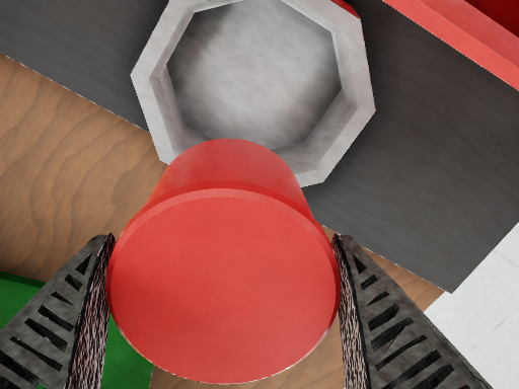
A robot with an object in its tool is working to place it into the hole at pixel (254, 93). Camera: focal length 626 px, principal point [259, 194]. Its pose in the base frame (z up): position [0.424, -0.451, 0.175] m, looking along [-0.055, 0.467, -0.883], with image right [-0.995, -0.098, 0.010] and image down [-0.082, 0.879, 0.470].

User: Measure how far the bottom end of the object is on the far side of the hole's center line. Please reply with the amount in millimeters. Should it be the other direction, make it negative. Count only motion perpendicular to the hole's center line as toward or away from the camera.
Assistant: 19
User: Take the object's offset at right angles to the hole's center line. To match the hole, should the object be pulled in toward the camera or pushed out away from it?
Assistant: Pulled in
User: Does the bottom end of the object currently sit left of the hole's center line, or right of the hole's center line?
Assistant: left
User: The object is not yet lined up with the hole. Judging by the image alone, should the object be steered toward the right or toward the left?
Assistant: Toward the right
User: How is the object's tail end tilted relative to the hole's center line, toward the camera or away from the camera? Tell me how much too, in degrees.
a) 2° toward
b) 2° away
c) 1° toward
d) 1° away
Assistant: a
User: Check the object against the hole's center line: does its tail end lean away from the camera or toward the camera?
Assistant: toward
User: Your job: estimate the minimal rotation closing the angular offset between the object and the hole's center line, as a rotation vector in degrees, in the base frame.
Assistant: [-2, 0, 0]
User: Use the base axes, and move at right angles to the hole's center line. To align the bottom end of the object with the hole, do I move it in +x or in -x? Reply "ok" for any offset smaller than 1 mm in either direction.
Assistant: -x
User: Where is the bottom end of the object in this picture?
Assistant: [229, 206]
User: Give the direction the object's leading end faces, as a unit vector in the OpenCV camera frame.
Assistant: [-0.02, -0.44, 0.90]
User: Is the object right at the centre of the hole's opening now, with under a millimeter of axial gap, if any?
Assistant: no
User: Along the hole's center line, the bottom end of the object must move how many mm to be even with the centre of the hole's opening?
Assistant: 22 mm
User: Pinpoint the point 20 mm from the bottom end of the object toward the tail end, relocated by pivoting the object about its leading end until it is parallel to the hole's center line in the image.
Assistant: [225, 258]
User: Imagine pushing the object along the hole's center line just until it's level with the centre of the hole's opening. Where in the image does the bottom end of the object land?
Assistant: [232, 164]
